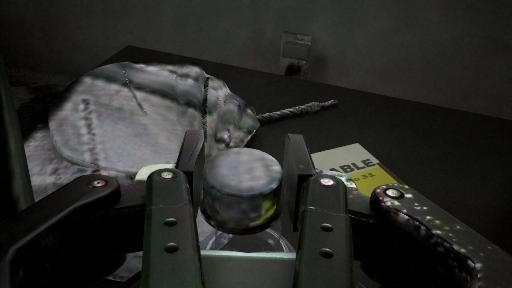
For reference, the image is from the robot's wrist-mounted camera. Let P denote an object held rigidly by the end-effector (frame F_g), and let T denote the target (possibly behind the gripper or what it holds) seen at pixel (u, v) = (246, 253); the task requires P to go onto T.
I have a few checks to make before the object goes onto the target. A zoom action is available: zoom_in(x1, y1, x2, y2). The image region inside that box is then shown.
zoom_in(170, 118, 340, 288)
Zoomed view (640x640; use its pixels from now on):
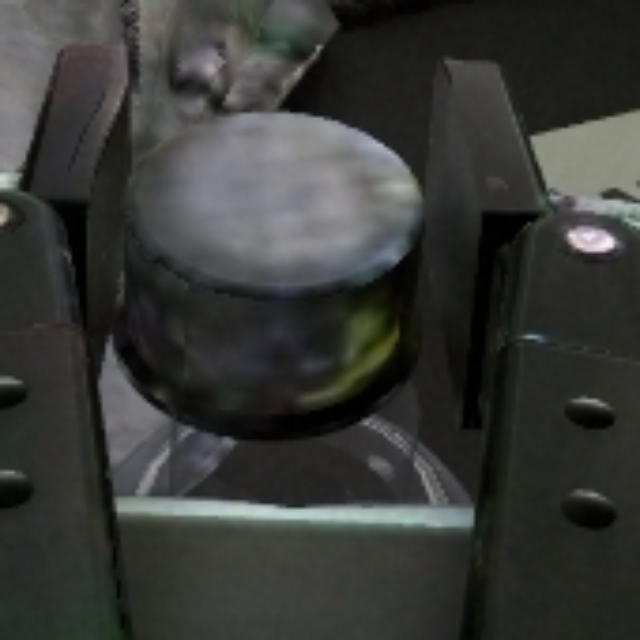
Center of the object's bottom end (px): (266,331)
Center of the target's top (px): (288,509)
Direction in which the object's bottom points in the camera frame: [-0.06, 0.82, 0.56]
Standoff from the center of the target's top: 19.9 mm
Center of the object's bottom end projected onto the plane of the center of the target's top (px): (259,465)
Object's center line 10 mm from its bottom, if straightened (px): (271,256)
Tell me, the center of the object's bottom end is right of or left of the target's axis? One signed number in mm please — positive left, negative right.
+3.5
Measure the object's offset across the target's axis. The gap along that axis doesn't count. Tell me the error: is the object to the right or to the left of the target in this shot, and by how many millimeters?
To the left, 3.5 millimeters
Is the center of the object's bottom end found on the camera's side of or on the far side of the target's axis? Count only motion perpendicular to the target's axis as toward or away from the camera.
Far side
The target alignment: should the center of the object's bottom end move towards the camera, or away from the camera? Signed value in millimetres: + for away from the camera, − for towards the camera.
-6.1
